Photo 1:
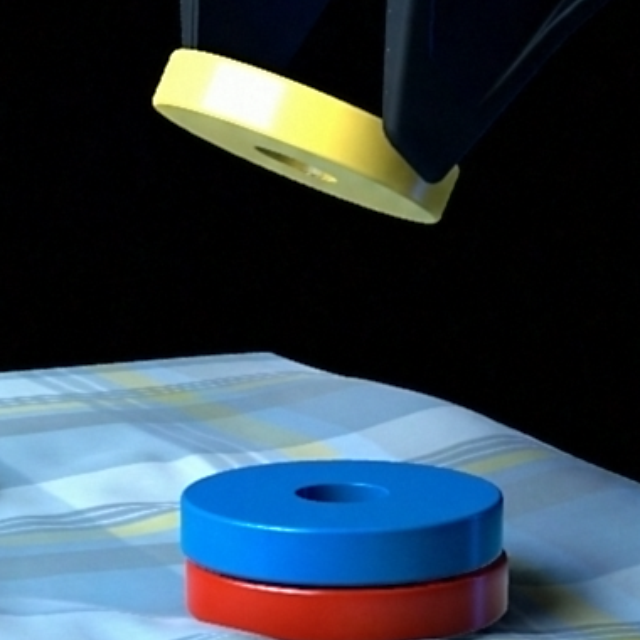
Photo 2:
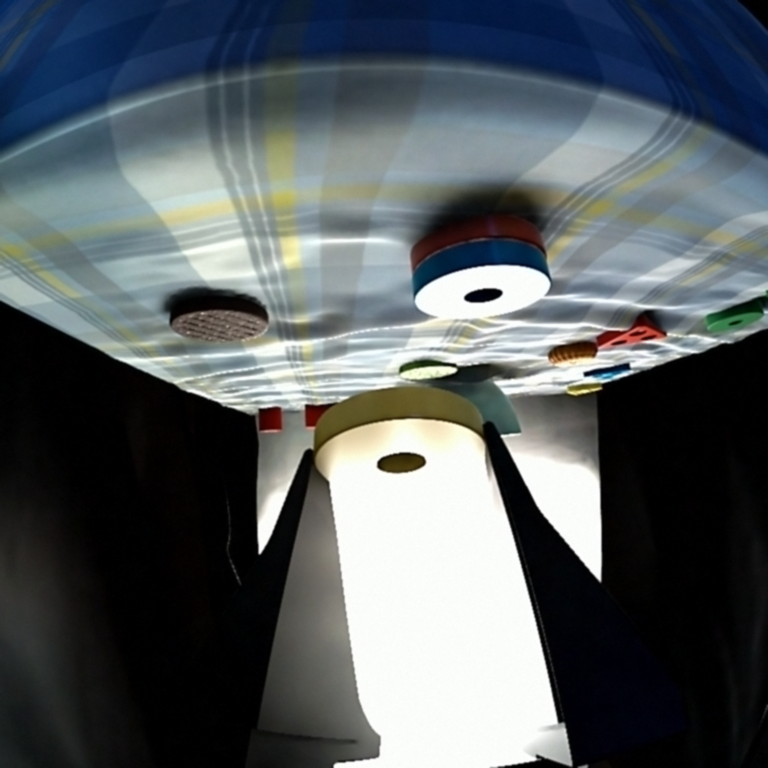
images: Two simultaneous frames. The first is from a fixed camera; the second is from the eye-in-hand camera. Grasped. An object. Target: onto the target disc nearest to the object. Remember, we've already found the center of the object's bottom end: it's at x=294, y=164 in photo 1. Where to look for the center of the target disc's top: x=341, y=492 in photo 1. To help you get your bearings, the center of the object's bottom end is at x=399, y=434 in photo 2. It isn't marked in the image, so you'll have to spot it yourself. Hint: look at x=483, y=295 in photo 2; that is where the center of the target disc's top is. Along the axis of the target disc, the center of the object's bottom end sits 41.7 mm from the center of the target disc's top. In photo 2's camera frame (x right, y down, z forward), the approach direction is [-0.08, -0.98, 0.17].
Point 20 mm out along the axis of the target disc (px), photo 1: x=341, y=351
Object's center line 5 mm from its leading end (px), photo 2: x=400, y=451
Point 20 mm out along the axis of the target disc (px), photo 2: x=492, y=356
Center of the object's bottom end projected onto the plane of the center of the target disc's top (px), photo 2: x=386, y=289
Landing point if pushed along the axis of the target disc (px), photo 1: x=295, y=445
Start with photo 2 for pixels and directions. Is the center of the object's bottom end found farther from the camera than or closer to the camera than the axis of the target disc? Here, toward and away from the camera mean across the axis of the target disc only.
Closer
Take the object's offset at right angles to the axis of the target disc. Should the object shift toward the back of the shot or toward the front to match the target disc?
Toward the back
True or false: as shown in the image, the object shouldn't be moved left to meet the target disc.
True
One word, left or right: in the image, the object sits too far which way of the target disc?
left
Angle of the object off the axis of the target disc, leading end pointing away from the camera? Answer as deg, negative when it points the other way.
26
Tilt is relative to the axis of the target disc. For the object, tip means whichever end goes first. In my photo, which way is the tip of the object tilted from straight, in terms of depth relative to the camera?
Away from the camera
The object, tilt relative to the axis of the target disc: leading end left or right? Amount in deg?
Left, 3 deg
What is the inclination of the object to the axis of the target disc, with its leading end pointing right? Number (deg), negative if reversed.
-3
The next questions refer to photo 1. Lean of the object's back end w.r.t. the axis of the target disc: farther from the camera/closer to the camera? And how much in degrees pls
Farther, 14 deg
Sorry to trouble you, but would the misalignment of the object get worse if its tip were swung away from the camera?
No
